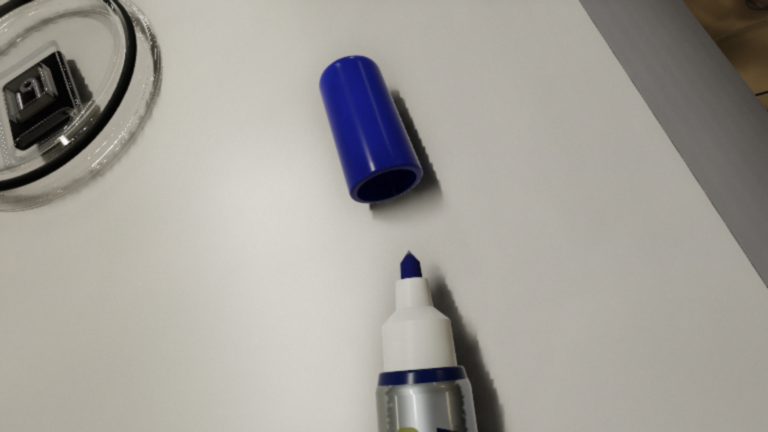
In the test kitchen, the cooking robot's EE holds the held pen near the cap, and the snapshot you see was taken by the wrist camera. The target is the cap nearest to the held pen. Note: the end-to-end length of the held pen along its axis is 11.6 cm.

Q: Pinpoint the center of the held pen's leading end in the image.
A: [408, 249]
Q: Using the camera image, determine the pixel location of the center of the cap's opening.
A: [387, 186]
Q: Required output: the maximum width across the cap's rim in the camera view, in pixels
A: 62
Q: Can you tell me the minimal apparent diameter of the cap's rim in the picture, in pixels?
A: 26
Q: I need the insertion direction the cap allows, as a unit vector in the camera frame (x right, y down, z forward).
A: [-0.30, -0.89, 0.35]
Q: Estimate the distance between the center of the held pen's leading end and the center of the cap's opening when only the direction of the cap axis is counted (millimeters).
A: 18
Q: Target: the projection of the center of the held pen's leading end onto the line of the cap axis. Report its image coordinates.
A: [411, 253]
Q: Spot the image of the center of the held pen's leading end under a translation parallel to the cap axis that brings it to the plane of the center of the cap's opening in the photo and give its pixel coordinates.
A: [383, 180]
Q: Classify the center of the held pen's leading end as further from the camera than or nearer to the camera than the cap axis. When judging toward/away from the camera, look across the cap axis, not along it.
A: nearer
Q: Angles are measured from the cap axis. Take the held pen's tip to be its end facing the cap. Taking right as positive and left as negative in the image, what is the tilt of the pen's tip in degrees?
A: 13°
